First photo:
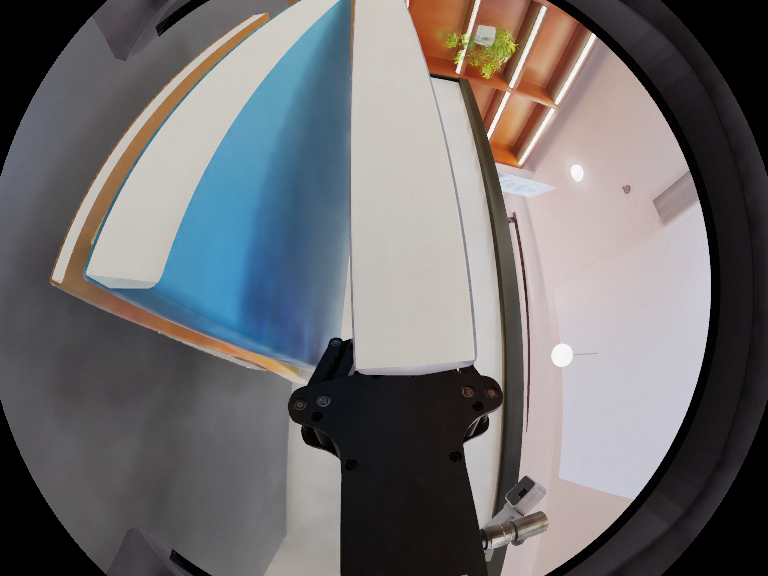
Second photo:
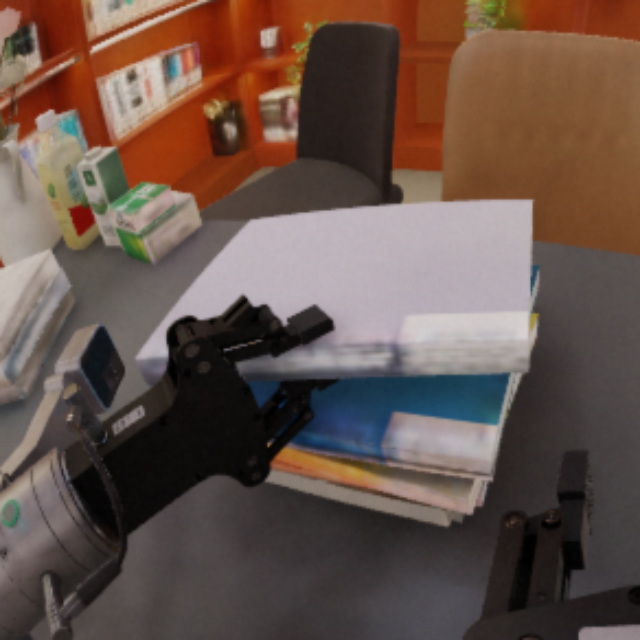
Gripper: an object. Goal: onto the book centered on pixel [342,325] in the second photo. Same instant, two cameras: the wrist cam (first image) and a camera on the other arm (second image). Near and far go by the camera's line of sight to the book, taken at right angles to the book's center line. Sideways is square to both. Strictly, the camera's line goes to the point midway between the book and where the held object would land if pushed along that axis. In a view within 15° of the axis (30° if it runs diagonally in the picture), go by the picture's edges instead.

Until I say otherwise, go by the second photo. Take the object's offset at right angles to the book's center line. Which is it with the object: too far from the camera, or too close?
Too far from the camera, 8 mm.
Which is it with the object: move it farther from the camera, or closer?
Move it closer to the camera, 8 mm.
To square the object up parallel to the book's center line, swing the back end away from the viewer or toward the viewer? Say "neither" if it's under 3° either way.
Toward
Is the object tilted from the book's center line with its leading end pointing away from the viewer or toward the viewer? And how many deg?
Toward, 7°
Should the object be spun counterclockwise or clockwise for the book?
Clockwise
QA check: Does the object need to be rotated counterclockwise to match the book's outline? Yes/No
No
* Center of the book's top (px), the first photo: [334, 224]
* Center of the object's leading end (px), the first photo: [365, 213]
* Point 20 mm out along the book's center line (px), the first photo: [367, 227]
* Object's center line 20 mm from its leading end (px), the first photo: [396, 212]
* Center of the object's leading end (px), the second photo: [352, 290]
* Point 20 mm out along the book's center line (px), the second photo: [336, 300]
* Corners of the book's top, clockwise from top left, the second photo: [264, 243], [540, 265], [490, 461], [147, 402]
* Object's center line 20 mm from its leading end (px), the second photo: [346, 262]
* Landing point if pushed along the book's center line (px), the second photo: [357, 311]
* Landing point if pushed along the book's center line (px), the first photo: [338, 211]
